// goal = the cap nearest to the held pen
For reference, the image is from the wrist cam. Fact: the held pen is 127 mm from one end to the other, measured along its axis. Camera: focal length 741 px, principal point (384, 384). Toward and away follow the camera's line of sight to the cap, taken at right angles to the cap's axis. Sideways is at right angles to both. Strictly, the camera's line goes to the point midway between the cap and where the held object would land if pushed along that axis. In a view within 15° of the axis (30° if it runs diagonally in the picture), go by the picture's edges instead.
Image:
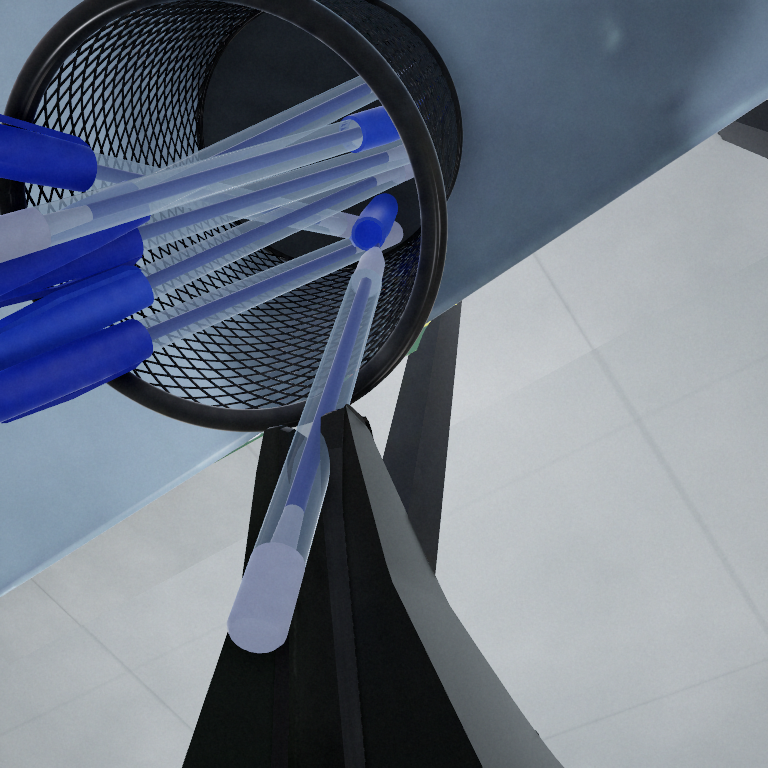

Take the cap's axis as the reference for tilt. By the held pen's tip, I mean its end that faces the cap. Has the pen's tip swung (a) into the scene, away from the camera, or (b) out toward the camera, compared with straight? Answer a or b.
b

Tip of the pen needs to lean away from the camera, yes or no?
Yes

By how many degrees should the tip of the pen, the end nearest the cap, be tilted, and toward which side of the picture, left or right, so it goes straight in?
4° to the right

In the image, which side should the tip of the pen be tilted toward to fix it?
Right

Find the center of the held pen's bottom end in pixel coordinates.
(378, 243)

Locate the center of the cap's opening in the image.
(368, 234)

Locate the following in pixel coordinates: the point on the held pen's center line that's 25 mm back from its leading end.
(365, 283)

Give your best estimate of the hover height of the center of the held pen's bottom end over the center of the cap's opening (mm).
3

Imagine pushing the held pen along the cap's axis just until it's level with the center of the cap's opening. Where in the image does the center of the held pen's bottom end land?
(379, 240)

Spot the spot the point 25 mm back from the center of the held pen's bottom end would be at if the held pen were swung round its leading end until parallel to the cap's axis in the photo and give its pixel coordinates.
(364, 270)
